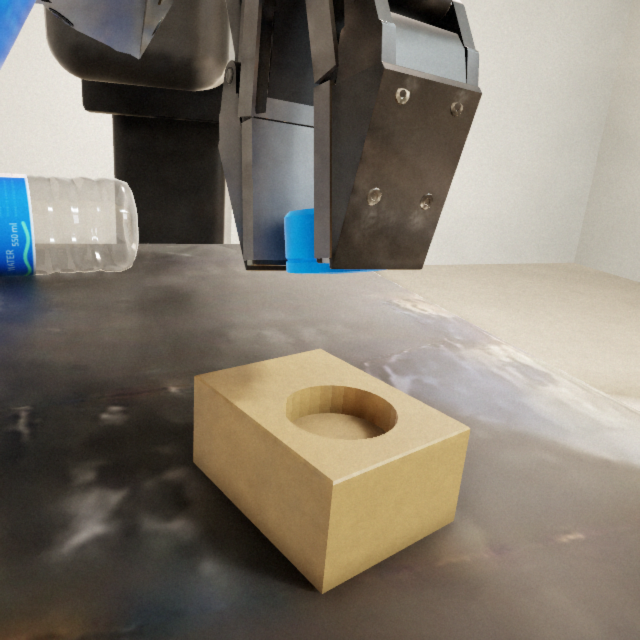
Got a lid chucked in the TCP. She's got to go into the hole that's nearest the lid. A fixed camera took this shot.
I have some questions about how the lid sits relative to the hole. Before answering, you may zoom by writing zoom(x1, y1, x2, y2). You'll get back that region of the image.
zoom(140, 160, 490, 510)
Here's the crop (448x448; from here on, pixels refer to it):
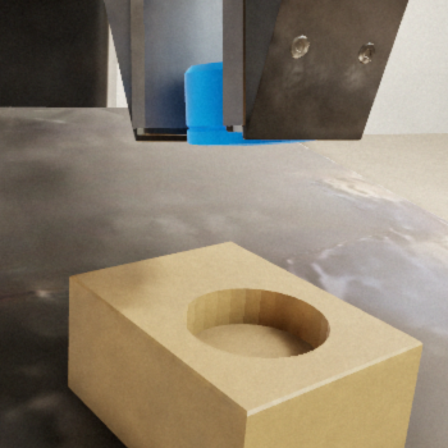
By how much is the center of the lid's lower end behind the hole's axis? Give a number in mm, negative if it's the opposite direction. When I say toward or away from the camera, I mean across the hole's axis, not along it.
2.9
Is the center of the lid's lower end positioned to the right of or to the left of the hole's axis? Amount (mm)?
left, 2.4 mm
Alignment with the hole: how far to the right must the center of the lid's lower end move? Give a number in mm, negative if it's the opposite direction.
2.4
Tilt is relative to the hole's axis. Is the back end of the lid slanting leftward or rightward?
It slants leftward.
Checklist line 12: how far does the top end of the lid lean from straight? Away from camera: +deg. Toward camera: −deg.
10°
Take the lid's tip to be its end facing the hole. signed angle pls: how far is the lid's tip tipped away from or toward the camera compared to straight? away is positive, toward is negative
-10°
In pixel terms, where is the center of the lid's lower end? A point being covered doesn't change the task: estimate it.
(262, 141)
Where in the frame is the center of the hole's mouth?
(256, 319)
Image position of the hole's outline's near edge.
(253, 357)
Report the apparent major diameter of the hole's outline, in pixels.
148 px
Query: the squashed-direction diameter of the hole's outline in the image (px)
68 px
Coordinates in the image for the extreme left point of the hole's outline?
(183, 312)
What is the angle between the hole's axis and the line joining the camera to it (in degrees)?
63°
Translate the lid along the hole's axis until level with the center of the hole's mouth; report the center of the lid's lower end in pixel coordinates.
(245, 312)
